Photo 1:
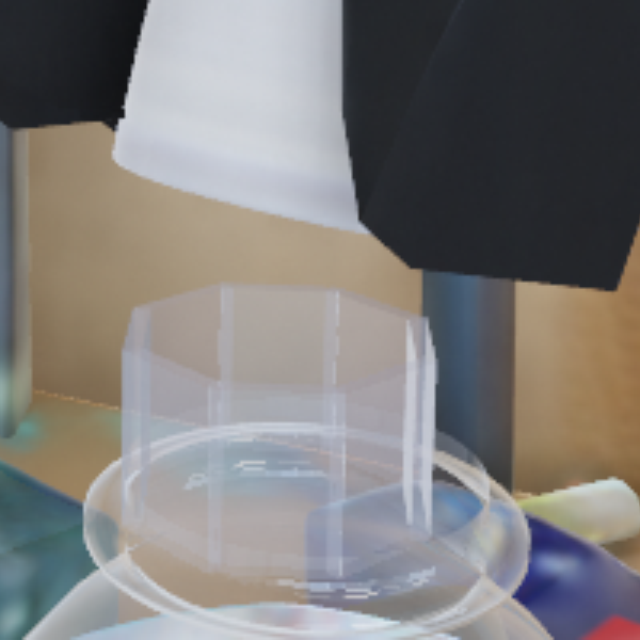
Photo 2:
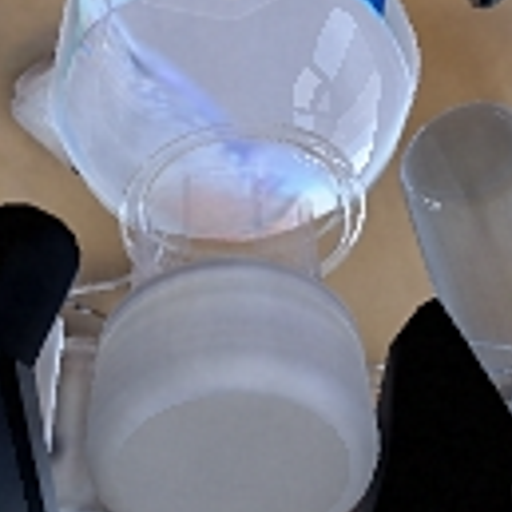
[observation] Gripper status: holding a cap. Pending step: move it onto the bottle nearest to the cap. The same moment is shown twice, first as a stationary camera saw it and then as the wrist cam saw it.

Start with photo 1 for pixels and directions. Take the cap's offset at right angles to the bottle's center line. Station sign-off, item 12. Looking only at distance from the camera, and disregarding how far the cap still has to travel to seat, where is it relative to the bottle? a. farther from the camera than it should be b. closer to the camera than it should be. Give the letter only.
a

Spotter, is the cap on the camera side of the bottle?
No

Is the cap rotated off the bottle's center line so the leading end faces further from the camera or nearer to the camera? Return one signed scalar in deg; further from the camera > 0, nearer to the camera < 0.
-10.3

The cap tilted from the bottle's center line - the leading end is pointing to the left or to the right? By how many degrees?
10.5 degrees left

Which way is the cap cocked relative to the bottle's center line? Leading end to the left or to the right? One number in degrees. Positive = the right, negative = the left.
-10.5
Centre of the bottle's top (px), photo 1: [278, 333]
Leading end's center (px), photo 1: [305, 200]
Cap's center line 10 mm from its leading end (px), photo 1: [332, 70]
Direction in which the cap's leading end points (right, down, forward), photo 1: [-0.21, 0.98, 0.01]
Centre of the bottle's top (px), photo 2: [228, 308]
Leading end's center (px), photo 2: [229, 363]
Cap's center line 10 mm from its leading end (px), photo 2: [231, 425]
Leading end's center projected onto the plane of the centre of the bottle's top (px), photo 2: [227, 295]
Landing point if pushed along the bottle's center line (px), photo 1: [302, 326]
